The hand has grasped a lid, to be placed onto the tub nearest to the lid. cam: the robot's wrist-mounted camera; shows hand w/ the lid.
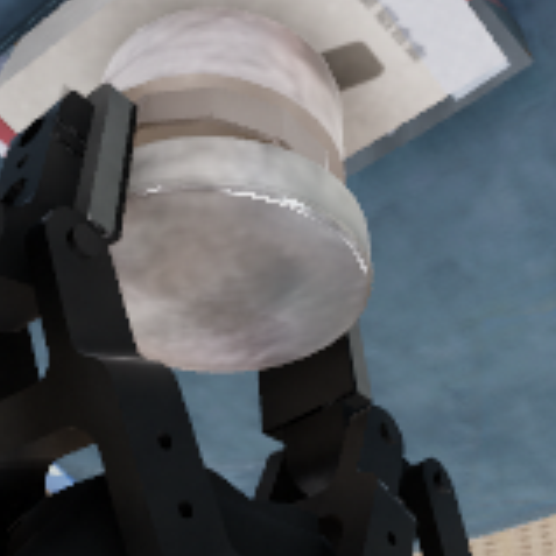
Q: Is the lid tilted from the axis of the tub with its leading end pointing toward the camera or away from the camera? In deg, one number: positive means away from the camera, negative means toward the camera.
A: -3
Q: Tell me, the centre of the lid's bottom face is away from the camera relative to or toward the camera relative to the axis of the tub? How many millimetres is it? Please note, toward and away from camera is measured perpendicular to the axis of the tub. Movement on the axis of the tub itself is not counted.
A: toward, 1.0 mm
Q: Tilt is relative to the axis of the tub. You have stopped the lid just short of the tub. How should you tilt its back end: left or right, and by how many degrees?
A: Left, 4°
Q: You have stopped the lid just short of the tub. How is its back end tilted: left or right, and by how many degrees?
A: Right, 4°
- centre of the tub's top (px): (202, 217)
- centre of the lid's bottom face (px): (214, 242)
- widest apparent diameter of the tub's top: 261 px
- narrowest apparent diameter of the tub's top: 177 px
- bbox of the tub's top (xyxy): [74, 117, 333, 297]
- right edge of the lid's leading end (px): (363, 255)
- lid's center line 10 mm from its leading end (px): (211, 284)
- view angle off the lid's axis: 51 deg
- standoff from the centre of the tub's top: 7.0 mm
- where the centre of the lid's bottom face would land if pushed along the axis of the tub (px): (218, 216)
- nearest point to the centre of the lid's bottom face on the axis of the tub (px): (197, 243)
